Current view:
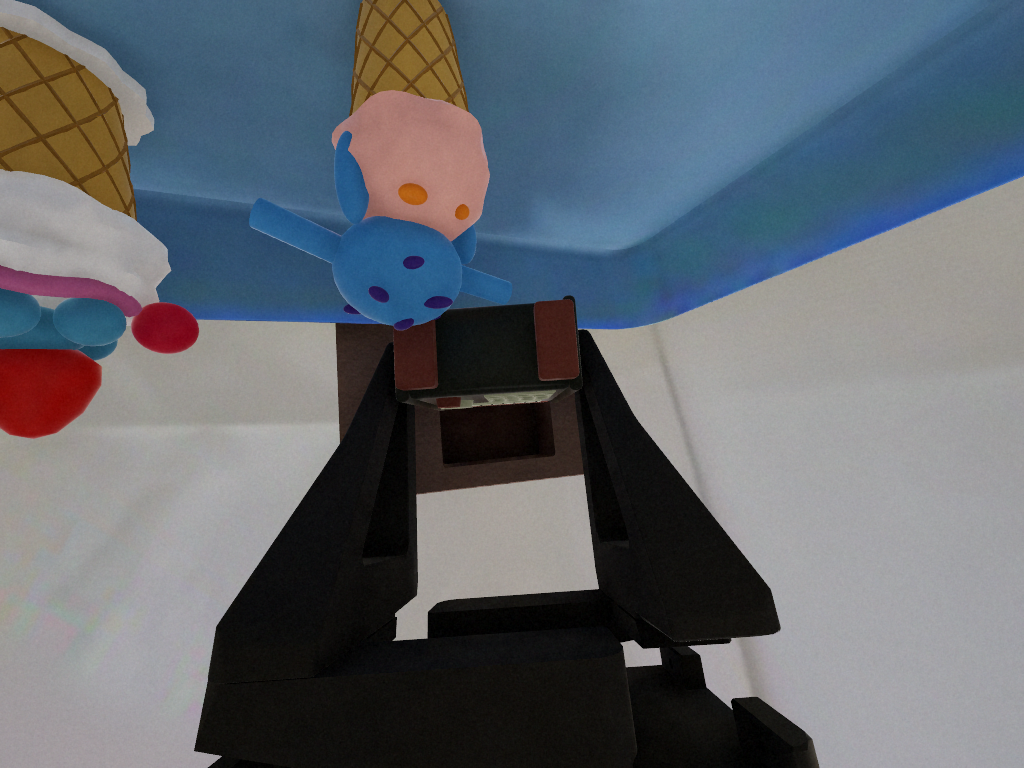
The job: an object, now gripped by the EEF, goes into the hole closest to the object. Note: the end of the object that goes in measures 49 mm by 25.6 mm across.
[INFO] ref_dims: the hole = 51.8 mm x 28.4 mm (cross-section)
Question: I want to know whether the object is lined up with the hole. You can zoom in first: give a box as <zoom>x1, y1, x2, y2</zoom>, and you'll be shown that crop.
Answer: <zoom>330, 220, 630, 520</zoom>
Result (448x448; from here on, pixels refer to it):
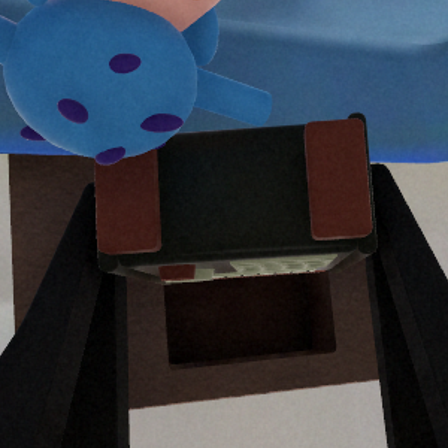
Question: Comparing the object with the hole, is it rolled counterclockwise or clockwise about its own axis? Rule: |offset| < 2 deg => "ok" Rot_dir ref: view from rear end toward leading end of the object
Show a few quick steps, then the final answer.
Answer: Across its leading end, its midline runs from [161, 239] to [336, 227]
Matched to the hole, that would run from [161, 241] to [336, 225]
So it's rolled about 1° clockwise
Answer: ok
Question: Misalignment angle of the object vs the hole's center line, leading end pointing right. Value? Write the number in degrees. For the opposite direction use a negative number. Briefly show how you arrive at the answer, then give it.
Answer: Leading end at [249, 233]
50 mm back along its center line: [236, 199]
If it were straight, that would be at [284, 190]
The difference has a component of 47.2 px left
At about 5.17 px/mm, that's 47.2 / 5.17 = 9.1 mm
Its rear end leans asin(9.1 / 50) = 10° that way, so its leading end points right
Answer: +10
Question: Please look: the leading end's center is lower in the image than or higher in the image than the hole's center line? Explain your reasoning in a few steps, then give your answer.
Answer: Leading end at [249, 233], hole at [251, 314]
Gap along the axis ≈ 21.7 mm
Pushed straight in, it lands at [239, 245]
Its miss has a component of 69.2 px up in the image
Scale that way ≈ 3.22 px/mm
Offset = 69.2 / 3.22 = 21.5 mm
Answer: higher
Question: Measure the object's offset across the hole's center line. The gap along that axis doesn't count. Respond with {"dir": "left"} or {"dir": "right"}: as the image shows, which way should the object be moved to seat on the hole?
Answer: {"dir": "right"}
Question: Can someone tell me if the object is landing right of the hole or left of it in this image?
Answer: It's landing left of it.
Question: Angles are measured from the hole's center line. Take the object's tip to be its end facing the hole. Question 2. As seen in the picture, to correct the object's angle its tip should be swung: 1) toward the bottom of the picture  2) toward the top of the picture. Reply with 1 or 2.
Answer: 1
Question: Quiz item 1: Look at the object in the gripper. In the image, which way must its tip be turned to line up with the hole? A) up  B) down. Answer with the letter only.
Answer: B
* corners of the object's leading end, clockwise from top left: [159, 195], [332, 183], [340, 272], [163, 284]
